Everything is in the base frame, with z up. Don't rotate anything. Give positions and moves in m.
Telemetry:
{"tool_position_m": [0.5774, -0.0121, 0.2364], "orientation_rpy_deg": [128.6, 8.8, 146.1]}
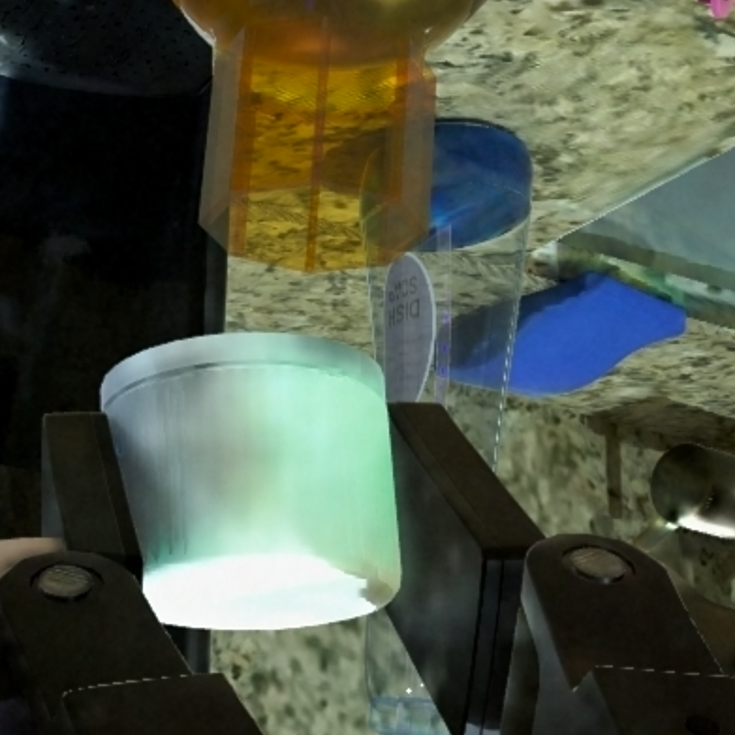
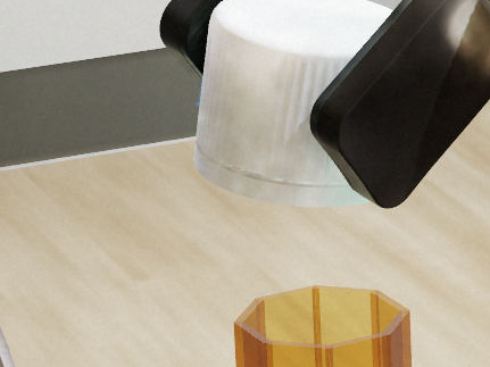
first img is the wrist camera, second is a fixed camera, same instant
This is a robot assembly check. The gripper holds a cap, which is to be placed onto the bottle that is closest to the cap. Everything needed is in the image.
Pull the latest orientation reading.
[128.6, 8.8, 146.1]
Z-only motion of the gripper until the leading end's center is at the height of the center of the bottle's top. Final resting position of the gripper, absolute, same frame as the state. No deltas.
[0.5774, -0.0121, 0.2150]
